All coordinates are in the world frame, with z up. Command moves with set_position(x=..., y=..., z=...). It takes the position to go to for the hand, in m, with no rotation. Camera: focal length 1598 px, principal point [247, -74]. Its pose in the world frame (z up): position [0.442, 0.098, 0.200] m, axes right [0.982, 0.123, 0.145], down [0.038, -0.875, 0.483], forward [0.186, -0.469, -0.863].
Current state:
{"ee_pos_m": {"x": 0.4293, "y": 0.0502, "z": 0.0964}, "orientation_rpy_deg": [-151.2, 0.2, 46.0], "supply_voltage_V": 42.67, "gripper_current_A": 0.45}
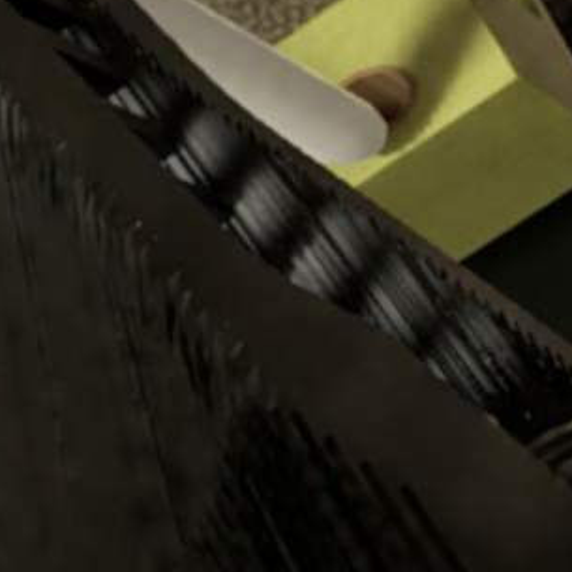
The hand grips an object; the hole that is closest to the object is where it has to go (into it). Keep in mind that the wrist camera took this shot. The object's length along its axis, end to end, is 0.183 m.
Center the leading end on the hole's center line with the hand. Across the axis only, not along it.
set_position(x=0.4286, y=0.0535, z=0.0916)
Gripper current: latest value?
0.45 A
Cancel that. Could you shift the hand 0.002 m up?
set_position(x=0.4293, y=0.0502, z=0.0984)
